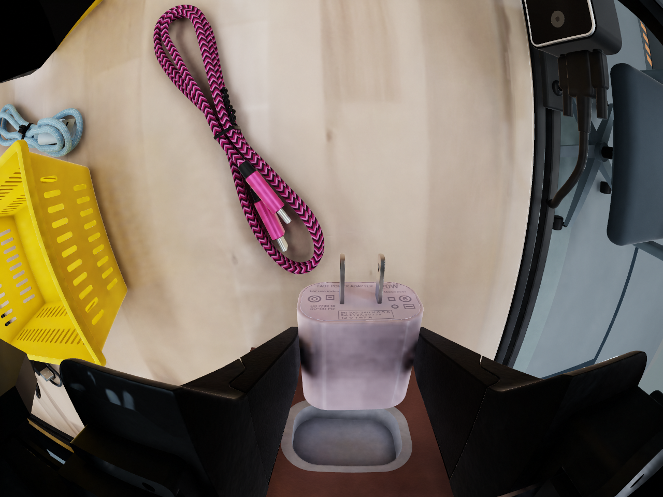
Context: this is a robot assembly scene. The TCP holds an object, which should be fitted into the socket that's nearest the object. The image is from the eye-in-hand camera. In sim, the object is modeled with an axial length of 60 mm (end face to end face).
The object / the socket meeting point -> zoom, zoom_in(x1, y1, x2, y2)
zoom_in(180, 147, 530, 497)
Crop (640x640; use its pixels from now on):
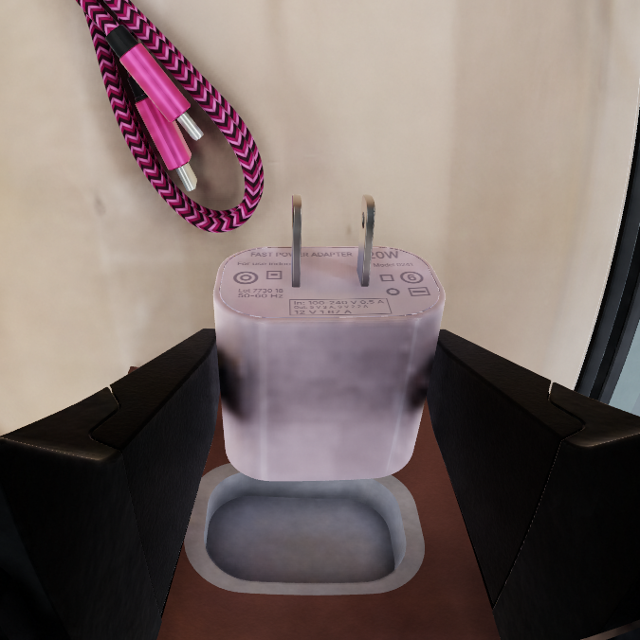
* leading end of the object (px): (319, 435)
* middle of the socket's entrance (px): (306, 524)
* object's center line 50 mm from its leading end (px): (331, 245)
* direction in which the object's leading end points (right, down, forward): [0.00, 0.94, 0.34]
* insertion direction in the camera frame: [-0.08, 0.94, 0.34]
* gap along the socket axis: 20.7 mm
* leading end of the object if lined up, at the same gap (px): (317, 474)
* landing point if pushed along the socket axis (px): (308, 487)
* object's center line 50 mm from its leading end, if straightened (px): (352, 246)
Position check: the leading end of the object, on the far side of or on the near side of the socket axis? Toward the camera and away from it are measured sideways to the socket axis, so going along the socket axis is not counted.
far side
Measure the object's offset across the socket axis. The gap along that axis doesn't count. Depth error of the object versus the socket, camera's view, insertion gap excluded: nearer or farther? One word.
farther
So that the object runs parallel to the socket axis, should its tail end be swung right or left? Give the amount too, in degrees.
right, 5°
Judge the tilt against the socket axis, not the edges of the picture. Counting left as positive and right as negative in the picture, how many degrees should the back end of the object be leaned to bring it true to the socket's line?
-5°
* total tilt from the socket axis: 5°
